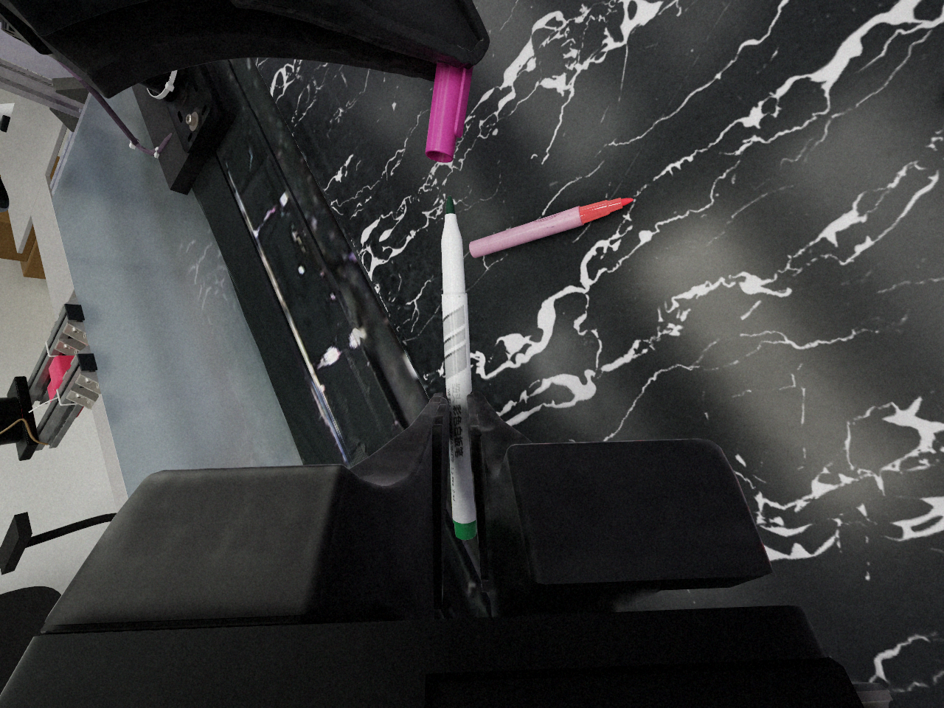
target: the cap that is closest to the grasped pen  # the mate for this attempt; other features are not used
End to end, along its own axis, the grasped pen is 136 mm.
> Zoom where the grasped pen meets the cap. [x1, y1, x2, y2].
[380, 130, 560, 310]
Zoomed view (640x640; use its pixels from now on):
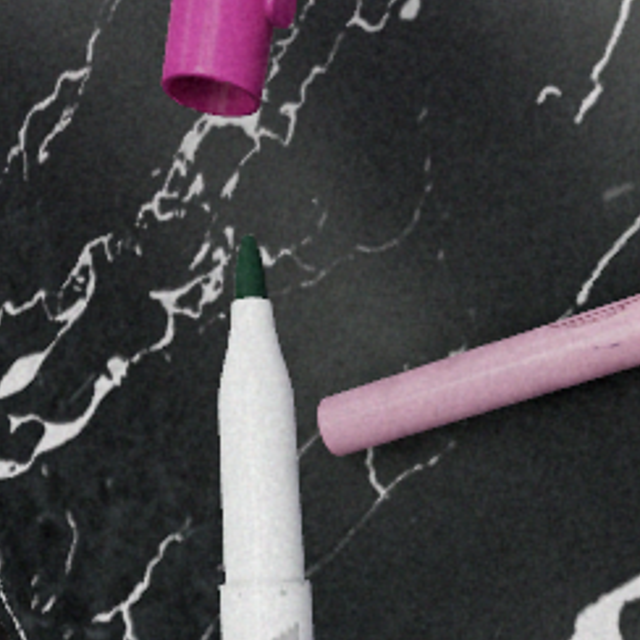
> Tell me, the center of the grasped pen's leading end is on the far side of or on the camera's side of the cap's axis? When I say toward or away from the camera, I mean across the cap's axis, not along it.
Camera's side
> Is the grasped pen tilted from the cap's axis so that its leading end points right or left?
Left
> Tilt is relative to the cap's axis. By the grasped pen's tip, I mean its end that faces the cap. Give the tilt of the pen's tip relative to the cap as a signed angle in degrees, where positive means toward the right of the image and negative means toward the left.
-12°
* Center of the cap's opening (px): [211, 96]
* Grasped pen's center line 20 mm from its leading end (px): [257, 430]
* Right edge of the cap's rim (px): [253, 105]
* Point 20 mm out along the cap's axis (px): [183, 287]
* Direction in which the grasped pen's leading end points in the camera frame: [-0.04, -0.99, -0.13]
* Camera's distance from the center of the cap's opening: 16.1 cm
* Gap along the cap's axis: 15 mm
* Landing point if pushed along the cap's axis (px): [270, 86]
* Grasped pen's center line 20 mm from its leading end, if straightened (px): [219, 427]
